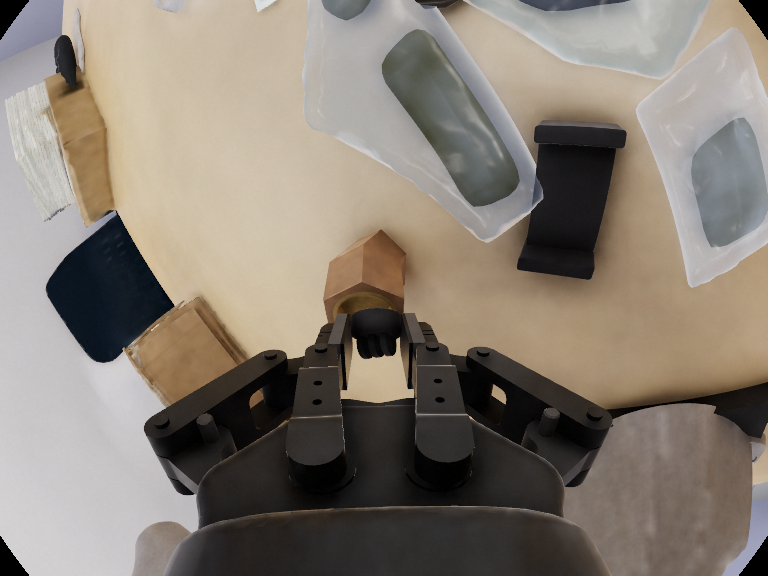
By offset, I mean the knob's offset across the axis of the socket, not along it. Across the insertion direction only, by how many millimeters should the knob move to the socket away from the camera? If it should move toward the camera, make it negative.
+8 mm
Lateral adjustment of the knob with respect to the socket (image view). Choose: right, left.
Left
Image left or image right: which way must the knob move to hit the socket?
Image left
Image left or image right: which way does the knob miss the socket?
Image right
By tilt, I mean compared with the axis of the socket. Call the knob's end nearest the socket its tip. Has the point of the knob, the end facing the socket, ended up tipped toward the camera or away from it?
Toward the camera
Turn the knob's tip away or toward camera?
away
